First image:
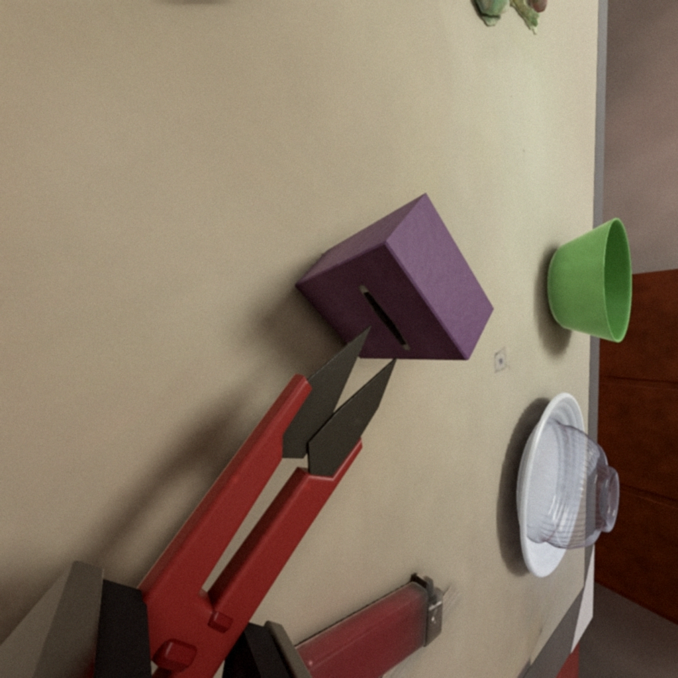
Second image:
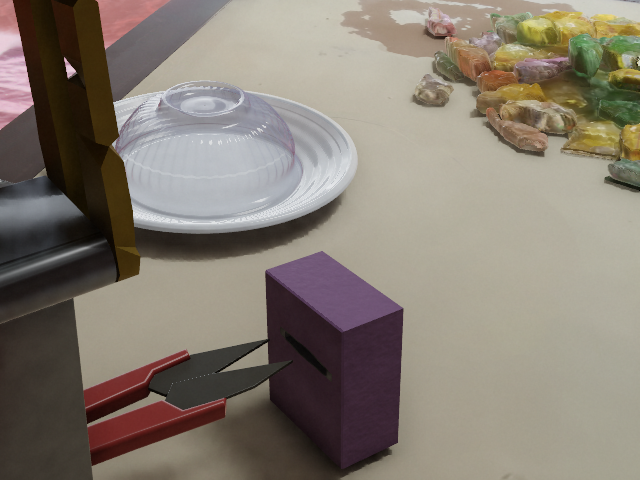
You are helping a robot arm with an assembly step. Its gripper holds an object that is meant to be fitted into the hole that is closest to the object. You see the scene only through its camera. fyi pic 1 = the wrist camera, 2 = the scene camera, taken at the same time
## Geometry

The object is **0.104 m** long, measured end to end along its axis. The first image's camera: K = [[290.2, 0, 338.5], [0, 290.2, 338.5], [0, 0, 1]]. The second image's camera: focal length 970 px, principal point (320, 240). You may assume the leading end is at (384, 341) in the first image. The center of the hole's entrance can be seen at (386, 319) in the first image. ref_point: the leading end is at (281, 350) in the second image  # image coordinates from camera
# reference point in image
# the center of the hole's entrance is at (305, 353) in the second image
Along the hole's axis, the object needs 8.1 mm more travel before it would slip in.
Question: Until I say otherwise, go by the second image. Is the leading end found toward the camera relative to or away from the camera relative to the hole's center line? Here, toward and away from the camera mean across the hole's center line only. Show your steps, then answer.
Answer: The second image: leading end at (281, 350), hole at (305, 353)
The first image: leading end at (384, 341), hole at (386, 319)
Let g be the gap along the axis, d the offset away from the second image's camera, and s the offset downward in the second image
s ≈ -3.1 mm
In the second image it looks 5.8 mm out along the axis: 0.89 g + 0.45 d = 5.8
In the first image it looks 2.8 mm across the axis (right is positive): -0.99 d + 0.16 s = 2.8
Solving: g = 8.2 mm, d = -3.3 mm
So: Toward

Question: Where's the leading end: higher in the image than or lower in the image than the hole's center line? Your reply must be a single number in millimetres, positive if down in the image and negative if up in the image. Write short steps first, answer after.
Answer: Leading end at (281, 350), hole at (305, 353)
Gap along the axis ≈ 8.1 mm
Pushed straight in, it lands at (306, 340)
Its miss has a component of 11.2 px up in the image
Scale that way ≈ 3.64 px/mm
Offset = 11.2 / 3.64 = 3.1 mm
So: -3.1

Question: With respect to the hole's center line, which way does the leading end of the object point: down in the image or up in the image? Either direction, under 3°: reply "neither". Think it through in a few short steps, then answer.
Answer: Leading end at (281, 350)
50 mm back along its center line: (107, 415)
If it were straight, that would be at (108, 417)
The difference has a component of 1.7 px up in the image
At about 4.09 px/mm, that's 1.7 / 4.09 = 0.4 mm
Its rear end leans asin(0.4 / 50) = 0° that way
So: neither

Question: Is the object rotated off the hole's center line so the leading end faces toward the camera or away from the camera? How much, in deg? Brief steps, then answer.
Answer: If it were straight, the object would be seen about 65° from end-on
It's seen about 65° from end-on
Its rear end leans 65 - 65 = 0°
So: 0°
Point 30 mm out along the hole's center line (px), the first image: (325, 405)
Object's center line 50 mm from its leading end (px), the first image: (253, 530)
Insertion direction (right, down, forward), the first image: [0.56, -0.73, 0.40]
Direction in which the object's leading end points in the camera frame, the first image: [0.56, -0.72, 0.41]
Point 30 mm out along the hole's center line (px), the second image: (209, 390)
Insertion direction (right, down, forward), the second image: [0.83, -0.27, 0.49]
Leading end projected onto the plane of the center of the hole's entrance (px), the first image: (398, 319)
